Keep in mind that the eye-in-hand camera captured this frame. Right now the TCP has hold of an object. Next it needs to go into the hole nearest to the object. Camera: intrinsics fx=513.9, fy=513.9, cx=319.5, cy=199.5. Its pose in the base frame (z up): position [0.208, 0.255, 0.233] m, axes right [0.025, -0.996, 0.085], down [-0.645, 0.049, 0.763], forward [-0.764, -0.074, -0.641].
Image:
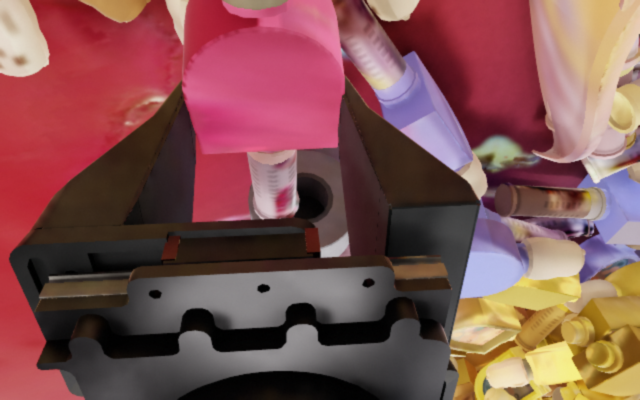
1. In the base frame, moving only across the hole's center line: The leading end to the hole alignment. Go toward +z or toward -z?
-z
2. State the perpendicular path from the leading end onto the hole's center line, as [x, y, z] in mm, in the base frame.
[0.7, -14.5, -2.6]
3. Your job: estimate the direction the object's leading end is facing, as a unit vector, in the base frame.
[-0.97, -0.01, -0.26]
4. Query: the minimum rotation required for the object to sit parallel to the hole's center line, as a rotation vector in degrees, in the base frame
[0, 0, 0]
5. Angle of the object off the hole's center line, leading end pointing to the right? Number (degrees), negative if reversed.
0
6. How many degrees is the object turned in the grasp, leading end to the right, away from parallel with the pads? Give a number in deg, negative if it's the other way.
0
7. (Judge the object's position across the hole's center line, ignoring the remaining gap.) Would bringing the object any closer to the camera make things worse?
Yes
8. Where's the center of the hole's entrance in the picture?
(304, 197)
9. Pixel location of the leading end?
(276, 202)
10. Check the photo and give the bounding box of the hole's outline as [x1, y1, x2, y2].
[281, 177, 328, 219]
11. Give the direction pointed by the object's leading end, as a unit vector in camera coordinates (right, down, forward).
[-0.04, 0.43, 0.90]
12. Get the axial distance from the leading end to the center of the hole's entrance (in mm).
1.2 mm
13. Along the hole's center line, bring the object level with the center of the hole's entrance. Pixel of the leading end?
(276, 204)
